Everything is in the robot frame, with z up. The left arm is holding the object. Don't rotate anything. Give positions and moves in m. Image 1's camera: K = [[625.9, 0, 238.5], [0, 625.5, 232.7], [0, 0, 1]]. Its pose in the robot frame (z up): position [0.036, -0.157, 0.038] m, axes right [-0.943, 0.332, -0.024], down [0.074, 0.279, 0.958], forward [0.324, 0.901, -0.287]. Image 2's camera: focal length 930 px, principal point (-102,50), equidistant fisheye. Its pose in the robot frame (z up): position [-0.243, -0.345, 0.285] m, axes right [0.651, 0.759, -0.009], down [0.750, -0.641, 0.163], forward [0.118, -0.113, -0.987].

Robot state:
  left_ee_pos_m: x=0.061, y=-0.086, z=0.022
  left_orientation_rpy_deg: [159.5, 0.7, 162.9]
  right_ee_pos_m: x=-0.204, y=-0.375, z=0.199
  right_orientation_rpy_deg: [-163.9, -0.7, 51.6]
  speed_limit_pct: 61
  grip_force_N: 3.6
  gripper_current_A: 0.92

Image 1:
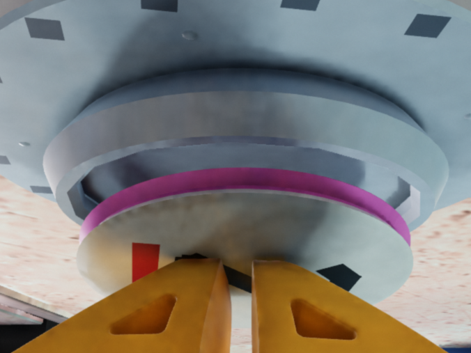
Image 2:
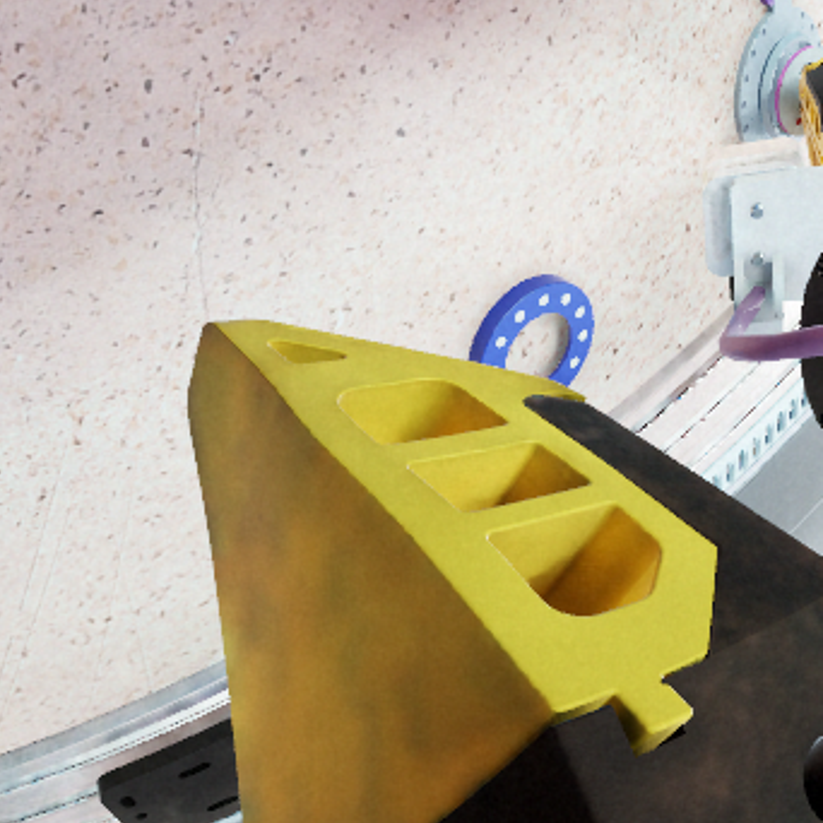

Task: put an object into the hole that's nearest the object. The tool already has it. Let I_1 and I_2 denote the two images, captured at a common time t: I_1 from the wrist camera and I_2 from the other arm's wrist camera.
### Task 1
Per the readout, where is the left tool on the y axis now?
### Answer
-0.086 m

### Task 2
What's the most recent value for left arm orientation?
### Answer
[159.5, 0.7, 162.9]
